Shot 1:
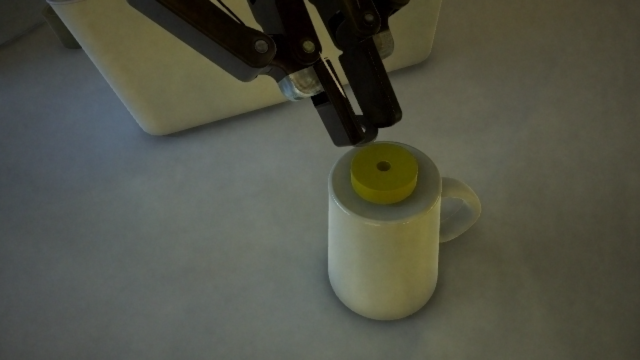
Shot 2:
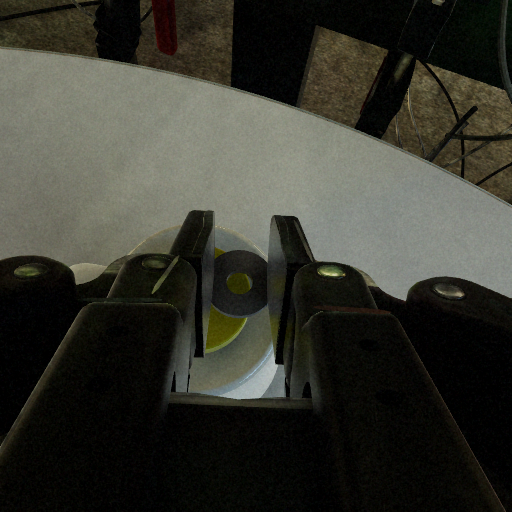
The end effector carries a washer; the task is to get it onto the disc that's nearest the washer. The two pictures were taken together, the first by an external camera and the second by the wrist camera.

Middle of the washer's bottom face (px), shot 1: [358, 131]
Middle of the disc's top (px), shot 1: [383, 165]
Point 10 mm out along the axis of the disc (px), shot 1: [384, 152]
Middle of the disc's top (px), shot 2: [196, 295]
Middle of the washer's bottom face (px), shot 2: [239, 284]
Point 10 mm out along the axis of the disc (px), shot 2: [195, 287]
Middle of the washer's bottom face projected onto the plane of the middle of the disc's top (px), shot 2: [236, 307]
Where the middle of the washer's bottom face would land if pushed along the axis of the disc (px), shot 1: [360, 173]

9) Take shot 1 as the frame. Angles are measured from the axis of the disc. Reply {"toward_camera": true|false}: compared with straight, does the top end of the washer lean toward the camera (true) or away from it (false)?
{"toward_camera": true}

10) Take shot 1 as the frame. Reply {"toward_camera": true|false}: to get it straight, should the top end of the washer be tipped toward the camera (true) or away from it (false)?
{"toward_camera": false}

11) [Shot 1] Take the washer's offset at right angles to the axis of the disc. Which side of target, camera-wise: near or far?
Near.

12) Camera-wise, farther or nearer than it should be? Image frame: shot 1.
Nearer

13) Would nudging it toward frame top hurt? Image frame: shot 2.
No

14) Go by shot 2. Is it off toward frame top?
No
